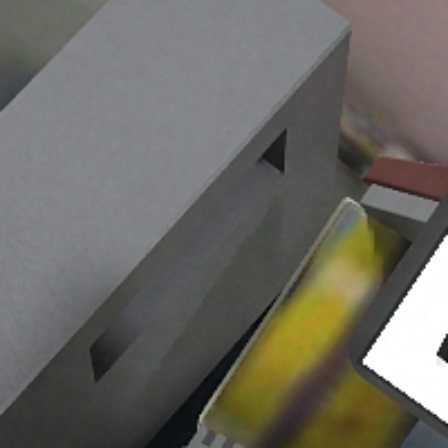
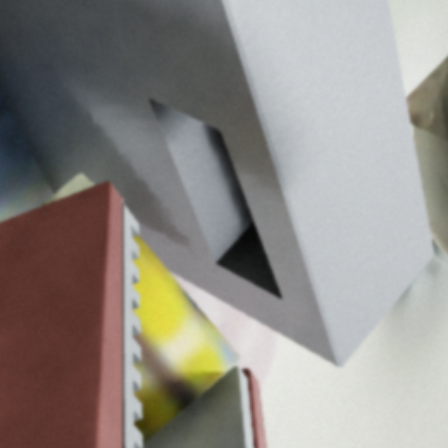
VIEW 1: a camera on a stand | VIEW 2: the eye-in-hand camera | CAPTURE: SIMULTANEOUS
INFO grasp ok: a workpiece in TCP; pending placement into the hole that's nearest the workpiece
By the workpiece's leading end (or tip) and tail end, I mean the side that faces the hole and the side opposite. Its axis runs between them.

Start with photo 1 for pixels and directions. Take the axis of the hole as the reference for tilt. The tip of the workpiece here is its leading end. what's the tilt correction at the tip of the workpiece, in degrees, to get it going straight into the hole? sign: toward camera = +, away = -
-16°
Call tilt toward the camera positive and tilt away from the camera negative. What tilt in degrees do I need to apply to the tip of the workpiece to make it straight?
-16°
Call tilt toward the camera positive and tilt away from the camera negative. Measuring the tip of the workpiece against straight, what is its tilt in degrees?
+16°
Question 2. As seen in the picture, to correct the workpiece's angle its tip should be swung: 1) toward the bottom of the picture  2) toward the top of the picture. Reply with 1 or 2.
2
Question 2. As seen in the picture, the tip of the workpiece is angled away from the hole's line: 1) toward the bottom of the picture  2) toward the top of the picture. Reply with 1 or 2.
1
